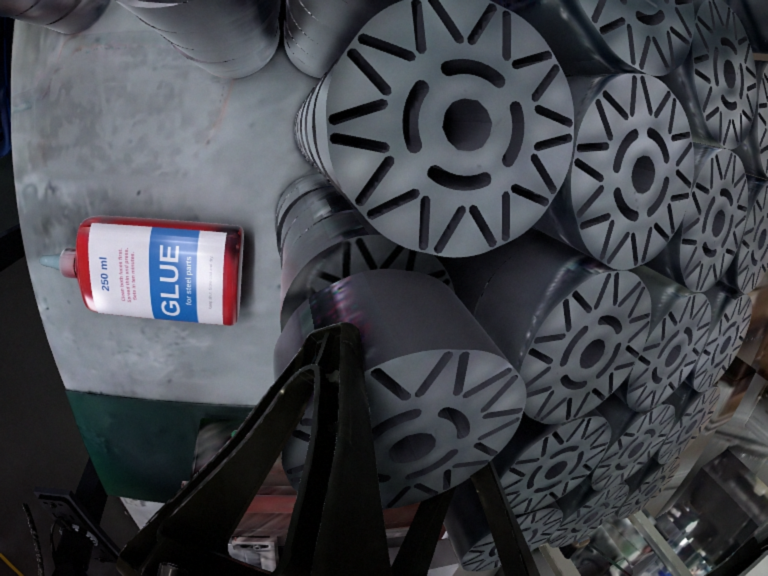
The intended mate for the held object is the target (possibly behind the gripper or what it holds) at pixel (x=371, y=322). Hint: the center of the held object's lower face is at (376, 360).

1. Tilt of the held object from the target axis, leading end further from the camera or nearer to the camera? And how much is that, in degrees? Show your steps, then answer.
If it were straight, the held object would be seen about 37° from end-on
It's seen about 44° from end-on
Its tail end leans 44 - 37 = 7° further from the camera, so its leading end points nearer to the camera
Answer: nearer, 7°
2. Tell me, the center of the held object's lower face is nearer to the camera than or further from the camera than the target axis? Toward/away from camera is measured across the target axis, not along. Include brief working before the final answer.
Leading end at (376, 360), target at (371, 322)
Gap along the axis ≈ 22.2 mm
Pushed straight on, it lands at (365, 330)
Its miss has a component of 4.8 px further from the camera
Scale that way ≈ 2.07 px/mm
Offset = 4.8 / 2.07 = 2.3 mm
Answer: further
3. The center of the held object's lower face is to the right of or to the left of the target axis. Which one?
left
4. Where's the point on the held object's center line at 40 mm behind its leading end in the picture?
(412, 447)
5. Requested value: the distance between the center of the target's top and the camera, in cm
15.8 cm
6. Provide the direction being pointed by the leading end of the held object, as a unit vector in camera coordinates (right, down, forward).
[-0.27, -0.49, 0.83]
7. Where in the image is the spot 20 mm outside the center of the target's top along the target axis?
(383, 348)
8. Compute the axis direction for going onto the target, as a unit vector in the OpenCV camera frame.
[-0.24, -0.39, 0.89]
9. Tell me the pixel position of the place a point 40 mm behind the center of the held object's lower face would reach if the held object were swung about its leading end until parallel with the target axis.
(408, 437)
